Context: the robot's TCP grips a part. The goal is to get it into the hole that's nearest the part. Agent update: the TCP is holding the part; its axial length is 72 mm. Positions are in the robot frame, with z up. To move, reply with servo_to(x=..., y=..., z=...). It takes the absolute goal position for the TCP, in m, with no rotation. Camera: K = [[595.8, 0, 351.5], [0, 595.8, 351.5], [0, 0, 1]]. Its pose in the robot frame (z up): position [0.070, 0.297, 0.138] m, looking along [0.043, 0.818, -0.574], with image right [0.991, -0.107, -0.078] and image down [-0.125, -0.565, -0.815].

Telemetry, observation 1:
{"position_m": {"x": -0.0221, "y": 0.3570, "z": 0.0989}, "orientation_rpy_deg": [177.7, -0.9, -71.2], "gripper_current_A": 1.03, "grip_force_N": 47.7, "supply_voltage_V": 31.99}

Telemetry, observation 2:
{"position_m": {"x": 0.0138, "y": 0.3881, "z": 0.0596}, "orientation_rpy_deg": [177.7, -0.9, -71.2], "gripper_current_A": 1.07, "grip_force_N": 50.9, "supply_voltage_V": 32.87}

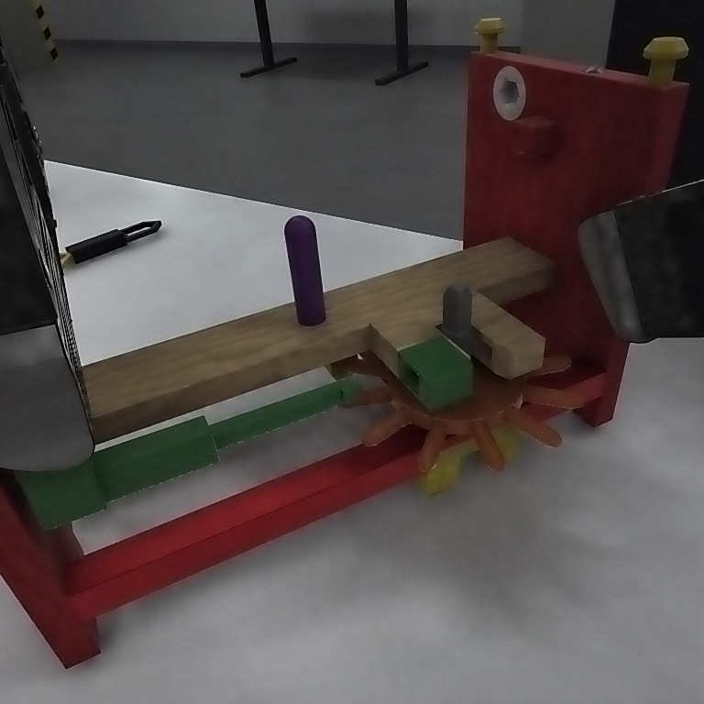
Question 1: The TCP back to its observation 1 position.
servo_to(x=-0.0221, y=0.3570, z=0.0989)
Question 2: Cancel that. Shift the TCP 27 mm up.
servo_to(x=0.0138, y=0.3881, z=0.0866)
